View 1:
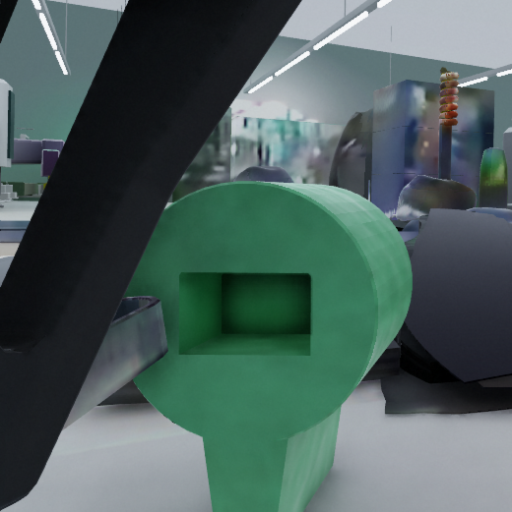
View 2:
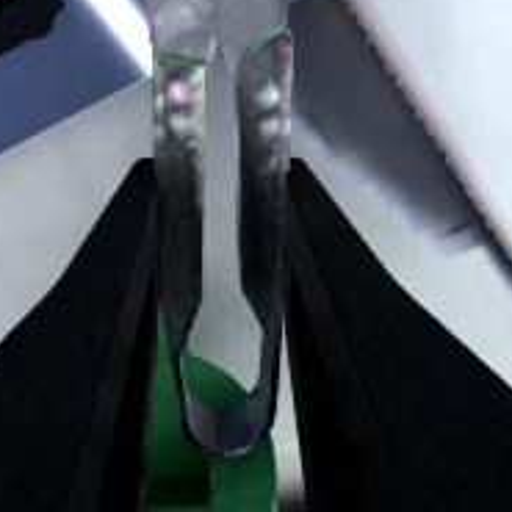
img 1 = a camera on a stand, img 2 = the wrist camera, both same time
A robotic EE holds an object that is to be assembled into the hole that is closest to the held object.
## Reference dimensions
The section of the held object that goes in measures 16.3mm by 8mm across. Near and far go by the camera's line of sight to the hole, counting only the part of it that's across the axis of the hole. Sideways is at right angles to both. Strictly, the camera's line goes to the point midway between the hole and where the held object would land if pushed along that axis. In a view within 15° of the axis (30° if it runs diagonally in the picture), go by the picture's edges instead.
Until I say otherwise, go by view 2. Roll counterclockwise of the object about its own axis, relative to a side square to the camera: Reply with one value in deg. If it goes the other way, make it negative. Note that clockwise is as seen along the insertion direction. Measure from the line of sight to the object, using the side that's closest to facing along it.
7.7

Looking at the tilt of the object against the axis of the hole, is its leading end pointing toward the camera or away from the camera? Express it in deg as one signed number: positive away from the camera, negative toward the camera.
-4.3

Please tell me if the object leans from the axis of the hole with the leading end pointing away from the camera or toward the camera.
Toward

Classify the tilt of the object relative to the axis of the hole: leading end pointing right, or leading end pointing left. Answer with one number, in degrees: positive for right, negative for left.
0.4

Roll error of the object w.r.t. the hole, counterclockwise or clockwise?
Counterclockwise

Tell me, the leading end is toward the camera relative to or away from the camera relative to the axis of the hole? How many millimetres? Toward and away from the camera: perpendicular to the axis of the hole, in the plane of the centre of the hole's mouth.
Toward, 0.9 mm
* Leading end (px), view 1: [136, 321]
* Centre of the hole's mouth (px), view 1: [244, 313]
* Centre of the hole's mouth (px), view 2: [145, 463]
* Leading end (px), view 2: [226, 434]
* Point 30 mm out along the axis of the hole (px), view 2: [138, 336]
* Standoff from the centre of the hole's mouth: 7.6 mm
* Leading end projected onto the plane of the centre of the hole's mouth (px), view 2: [225, 464]
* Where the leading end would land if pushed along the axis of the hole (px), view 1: [163, 311]

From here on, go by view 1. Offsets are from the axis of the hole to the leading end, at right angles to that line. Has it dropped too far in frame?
No

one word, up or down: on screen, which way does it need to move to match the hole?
down
